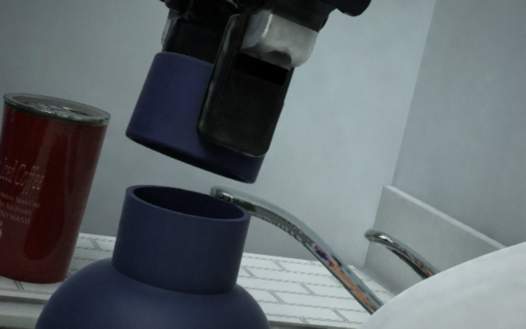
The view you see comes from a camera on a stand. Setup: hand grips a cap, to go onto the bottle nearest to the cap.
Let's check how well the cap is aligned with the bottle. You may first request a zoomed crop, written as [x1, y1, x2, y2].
[60, 60, 320, 320]
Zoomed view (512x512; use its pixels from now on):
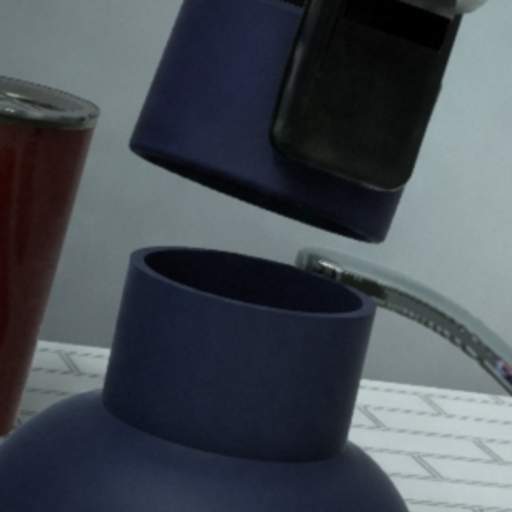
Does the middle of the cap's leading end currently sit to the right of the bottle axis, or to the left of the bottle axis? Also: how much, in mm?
left, 2.5 mm
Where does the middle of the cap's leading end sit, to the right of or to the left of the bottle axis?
left
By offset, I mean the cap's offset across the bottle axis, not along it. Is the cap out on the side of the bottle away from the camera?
Yes
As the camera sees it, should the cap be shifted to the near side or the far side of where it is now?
the near side
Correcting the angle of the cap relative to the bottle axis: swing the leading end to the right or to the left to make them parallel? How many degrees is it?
right, 8.6°
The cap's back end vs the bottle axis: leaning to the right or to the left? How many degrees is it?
right, 8.6°
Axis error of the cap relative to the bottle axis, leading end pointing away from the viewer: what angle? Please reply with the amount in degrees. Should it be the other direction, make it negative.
-12.7
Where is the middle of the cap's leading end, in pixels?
(254, 198)
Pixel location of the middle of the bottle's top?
(254, 280)
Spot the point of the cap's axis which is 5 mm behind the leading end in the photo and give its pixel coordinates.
(266, 168)
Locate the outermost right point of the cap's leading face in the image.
(382, 246)
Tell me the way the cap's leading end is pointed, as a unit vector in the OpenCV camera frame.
[-0.35, 0.93, -0.08]
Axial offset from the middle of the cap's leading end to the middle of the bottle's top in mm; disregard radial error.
8.0 mm
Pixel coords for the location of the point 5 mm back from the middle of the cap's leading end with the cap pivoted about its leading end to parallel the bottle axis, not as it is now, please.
(261, 166)
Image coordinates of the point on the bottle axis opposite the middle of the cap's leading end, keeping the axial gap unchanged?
(265, 227)
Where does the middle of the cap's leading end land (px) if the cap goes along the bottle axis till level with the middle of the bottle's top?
(244, 247)
